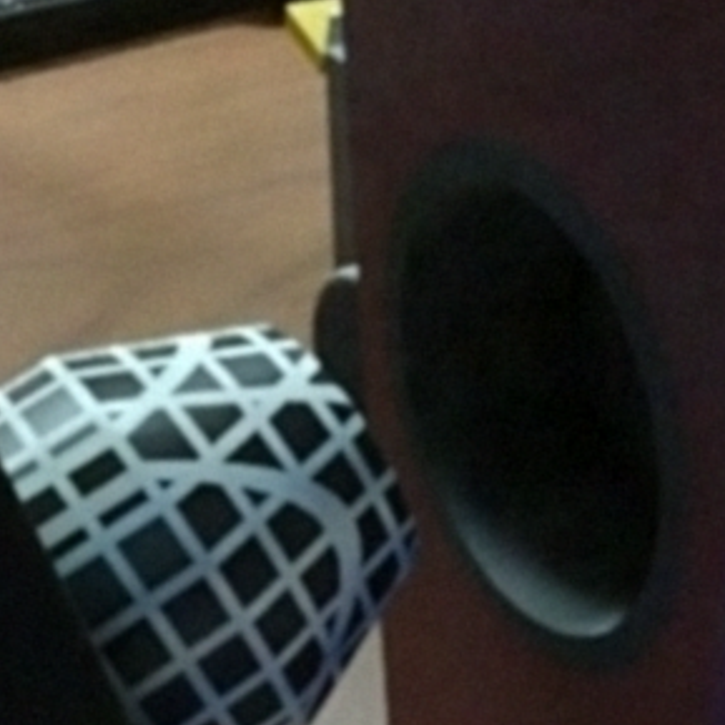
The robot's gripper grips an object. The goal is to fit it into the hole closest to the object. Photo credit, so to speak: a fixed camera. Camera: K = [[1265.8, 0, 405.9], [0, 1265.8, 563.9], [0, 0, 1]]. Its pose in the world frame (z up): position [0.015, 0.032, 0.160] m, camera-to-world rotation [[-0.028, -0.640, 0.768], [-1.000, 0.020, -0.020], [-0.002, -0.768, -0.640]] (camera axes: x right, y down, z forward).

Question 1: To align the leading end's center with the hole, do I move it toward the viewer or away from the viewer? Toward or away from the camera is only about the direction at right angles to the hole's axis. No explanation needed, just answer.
Away
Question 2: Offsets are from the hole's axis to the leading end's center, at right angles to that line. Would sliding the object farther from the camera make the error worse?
No
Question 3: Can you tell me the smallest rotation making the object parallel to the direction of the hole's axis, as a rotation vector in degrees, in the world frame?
[15, 8, -4]
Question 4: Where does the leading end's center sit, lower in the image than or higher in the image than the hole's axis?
Higher
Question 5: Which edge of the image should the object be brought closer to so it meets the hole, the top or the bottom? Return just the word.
bottom
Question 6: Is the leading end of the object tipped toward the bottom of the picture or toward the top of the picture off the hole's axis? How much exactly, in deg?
16° up
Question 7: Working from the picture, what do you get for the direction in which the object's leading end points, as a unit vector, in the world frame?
[0.50, -0.82, 0.29]
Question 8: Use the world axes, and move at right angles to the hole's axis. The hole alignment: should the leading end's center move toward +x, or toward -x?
-x
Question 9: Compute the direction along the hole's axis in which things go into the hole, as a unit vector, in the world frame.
[0.46, -0.89, 0.00]
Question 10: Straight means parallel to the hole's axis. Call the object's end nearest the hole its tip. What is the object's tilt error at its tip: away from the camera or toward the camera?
The tip is off by 7° toward the camera.
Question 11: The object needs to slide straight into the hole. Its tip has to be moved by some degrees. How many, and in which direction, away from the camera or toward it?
7 degrees, away from the camera.
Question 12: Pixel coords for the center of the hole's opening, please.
(512, 416)
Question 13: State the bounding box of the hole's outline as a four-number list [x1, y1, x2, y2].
[400, 179, 659, 635]
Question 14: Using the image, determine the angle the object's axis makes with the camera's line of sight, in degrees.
77
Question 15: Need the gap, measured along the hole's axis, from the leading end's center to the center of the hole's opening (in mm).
18.2
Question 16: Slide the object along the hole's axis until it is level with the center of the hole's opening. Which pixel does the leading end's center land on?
(508, 391)
